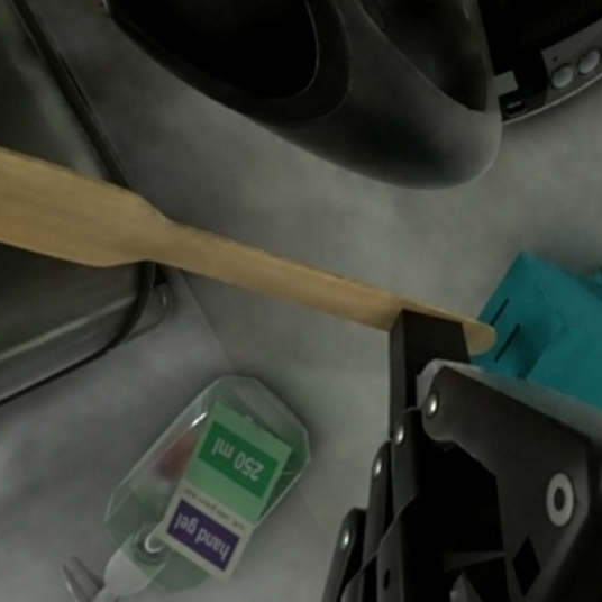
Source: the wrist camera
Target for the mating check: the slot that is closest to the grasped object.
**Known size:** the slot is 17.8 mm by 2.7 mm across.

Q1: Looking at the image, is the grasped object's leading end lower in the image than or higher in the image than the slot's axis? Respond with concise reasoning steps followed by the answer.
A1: Leading end at [491, 345], slot at [507, 343]
Gap along the axis ≈ 6.0 mm
Pushed straight in, it lands at [505, 349]
Its miss has a component of 6.0 px toward the bottom of the picture
Scale that way ≈ 2.87 px/mm
Offset = 6.0 / 2.87 = 2.1 mm
Final answer: Lower
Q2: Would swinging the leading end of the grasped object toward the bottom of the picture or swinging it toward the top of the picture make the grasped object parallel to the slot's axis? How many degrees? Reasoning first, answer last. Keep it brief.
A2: Leading end at [491, 345]
50 mm back along its center line: [364, 306]
If it were straight, that would be at [363, 307]
The difference has a component of 1.8 px toward the top of the picture
At about 3.38 px/mm, that's 1.8 / 3.38 = 0.5 mm
Its rear end leans asin(0.5 / 50) = 1° that way, so its leading end points toward the bottom of the picture
Final answer: 1° up
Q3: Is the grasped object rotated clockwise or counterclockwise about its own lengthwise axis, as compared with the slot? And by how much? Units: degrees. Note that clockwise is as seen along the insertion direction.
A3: 15° clockwise
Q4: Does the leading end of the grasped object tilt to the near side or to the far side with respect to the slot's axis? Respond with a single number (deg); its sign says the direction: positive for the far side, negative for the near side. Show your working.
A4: If it were straight, the grasped object would be seen about 59° from end-on
It's seen about 58° from end-on
Its rear end leans 59 - 58 = 1° to the near side, so its leading end points to the far side
Final answer: 1
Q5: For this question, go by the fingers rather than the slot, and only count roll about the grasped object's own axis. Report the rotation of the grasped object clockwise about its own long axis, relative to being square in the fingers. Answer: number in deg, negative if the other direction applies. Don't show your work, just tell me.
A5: 8
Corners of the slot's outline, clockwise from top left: [518, 322], [520, 327], [495, 364], [494, 359]
